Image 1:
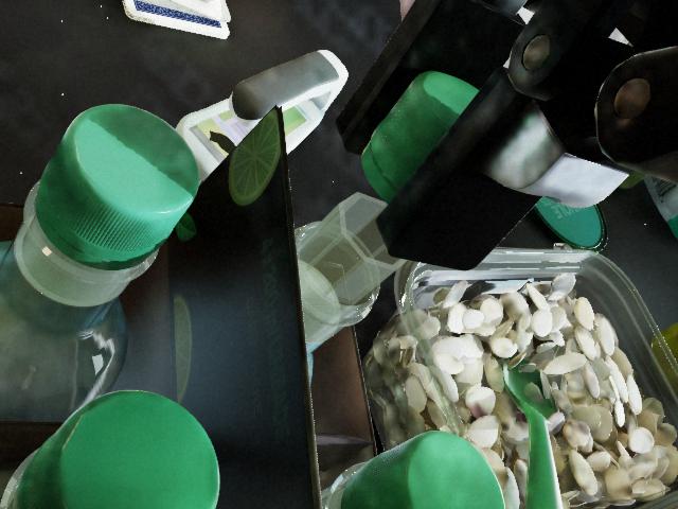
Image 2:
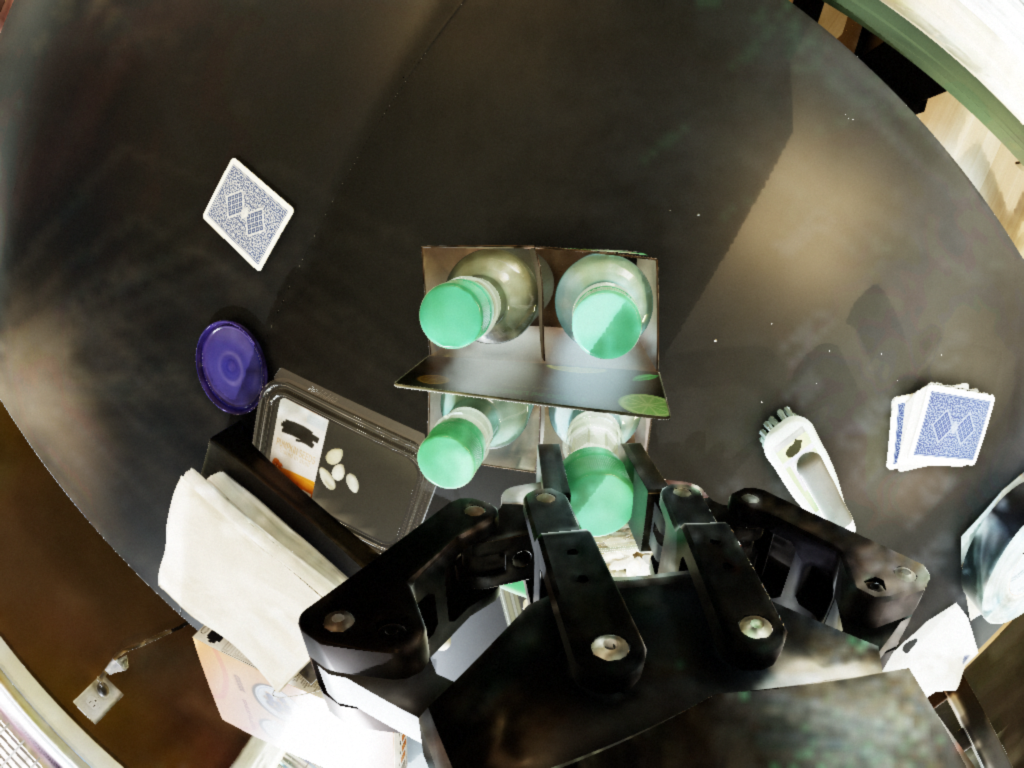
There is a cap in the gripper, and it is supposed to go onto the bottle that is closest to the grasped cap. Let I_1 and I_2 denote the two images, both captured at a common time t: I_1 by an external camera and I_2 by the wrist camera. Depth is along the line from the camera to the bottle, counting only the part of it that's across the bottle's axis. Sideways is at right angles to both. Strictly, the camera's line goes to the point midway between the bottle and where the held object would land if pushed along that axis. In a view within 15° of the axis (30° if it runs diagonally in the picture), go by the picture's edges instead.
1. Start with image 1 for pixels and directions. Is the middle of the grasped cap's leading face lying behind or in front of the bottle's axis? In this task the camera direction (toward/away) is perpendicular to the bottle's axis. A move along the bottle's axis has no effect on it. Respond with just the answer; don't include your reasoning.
In front
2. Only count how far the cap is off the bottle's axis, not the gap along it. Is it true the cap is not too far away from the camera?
Yes
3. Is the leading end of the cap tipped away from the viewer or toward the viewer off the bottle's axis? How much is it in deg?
5° toward
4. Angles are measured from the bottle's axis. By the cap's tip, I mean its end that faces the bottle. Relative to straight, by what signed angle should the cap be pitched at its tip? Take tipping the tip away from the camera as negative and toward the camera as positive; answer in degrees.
-5°
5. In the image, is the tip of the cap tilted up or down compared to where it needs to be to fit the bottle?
down
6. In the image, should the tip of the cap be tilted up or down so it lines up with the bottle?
up
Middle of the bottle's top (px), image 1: (375, 230)
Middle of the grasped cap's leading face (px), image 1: (413, 185)
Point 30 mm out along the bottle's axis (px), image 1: (466, 147)
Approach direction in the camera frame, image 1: [-0.55, 0.51, 0.66]
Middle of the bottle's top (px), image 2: (593, 466)
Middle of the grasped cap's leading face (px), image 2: (590, 478)
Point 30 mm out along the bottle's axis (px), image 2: (591, 505)
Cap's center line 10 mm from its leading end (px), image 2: (594, 491)
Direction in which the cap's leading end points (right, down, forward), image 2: [0.01, -0.26, 0.97]
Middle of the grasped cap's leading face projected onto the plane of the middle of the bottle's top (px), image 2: (591, 458)
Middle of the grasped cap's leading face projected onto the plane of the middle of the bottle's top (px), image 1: (364, 230)
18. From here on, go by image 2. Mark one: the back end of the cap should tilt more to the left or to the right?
left
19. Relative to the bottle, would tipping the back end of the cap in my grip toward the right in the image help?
No
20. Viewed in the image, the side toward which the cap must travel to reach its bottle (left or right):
Right
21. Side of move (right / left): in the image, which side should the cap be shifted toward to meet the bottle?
Right
